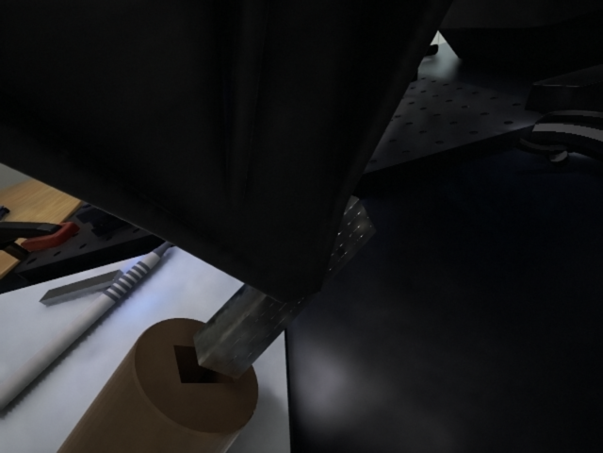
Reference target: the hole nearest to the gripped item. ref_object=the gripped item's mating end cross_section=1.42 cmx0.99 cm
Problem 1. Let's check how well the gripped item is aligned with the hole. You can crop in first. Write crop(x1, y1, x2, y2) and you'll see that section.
crop(120, 253, 320, 453)
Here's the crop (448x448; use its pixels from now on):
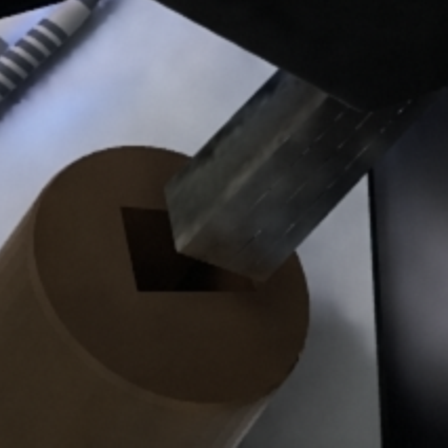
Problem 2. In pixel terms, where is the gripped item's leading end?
(212, 236)
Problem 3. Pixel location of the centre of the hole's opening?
(189, 249)
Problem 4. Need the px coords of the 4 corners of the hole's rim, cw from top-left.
(119, 206), (229, 216), (256, 291), (135, 293)
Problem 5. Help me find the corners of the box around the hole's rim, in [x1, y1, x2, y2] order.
[119, 206, 256, 293]
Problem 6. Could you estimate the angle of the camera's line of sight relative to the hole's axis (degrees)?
54
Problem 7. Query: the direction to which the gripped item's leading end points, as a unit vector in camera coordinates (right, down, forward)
[-0.70, 0.71, -0.10]
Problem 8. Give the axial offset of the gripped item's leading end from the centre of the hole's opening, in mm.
4.3
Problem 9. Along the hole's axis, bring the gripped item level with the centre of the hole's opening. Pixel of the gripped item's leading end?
(192, 264)
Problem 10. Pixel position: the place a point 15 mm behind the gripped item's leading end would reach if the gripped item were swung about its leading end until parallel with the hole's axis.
(283, 138)
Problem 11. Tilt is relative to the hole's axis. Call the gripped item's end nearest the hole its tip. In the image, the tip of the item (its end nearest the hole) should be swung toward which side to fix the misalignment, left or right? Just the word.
right
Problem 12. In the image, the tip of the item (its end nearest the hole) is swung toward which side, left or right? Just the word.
left
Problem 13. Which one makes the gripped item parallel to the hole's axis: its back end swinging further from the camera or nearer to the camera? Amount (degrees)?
7 degrees nearer
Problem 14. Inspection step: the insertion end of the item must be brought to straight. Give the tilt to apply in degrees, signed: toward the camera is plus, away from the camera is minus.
-7°
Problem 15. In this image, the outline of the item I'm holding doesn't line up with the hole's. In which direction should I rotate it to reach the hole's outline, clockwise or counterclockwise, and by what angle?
Counterclockwise, 4°.
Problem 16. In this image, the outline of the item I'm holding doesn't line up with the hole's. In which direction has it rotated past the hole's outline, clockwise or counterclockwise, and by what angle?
Clockwise, 4°.
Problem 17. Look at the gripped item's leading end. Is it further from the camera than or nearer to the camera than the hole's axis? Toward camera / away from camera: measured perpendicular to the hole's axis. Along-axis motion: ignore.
nearer
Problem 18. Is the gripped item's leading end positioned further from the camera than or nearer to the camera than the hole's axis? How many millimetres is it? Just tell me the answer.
1.7 mm nearer
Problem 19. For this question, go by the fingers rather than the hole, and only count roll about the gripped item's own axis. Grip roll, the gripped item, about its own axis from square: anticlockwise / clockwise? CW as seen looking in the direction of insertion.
clockwise
